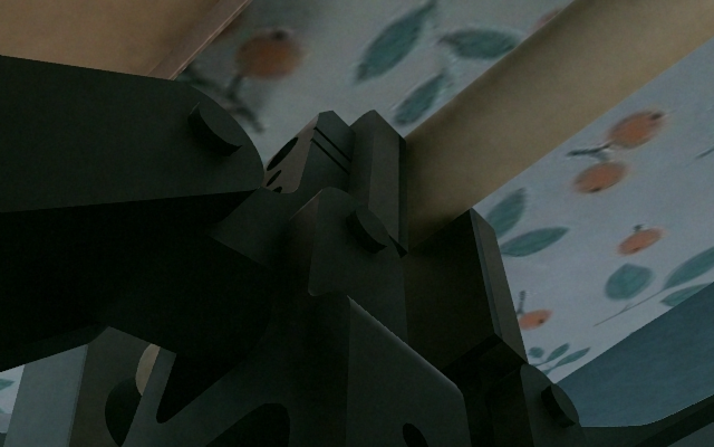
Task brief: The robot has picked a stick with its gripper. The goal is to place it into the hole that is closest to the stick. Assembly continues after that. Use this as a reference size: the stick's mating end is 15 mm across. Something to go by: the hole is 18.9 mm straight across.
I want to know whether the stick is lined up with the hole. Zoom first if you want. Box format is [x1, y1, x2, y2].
[0, 227, 220, 447]
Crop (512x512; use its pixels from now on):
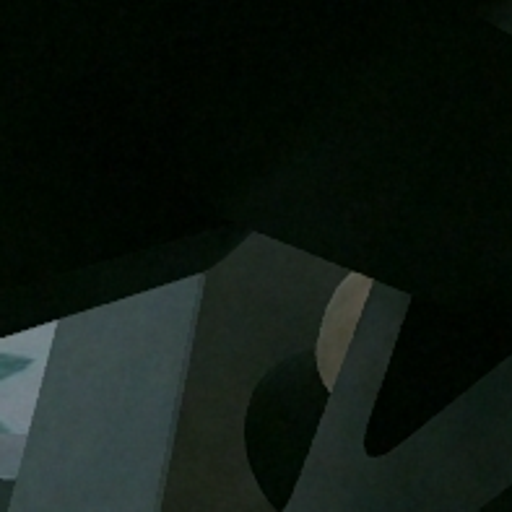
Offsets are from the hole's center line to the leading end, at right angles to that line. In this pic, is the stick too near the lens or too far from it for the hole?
Too far
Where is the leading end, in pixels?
(365, 364)
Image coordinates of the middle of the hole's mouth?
(341, 446)
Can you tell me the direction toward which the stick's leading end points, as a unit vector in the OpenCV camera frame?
[-0.70, 0.54, 0.47]
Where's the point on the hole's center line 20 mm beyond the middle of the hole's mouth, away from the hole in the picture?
(473, 345)
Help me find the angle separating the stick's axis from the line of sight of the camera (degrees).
42 deg
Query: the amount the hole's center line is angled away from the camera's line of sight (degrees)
40 deg
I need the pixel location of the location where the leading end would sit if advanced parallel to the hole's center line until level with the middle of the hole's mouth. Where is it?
(334, 389)
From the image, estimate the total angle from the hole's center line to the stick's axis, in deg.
1 deg
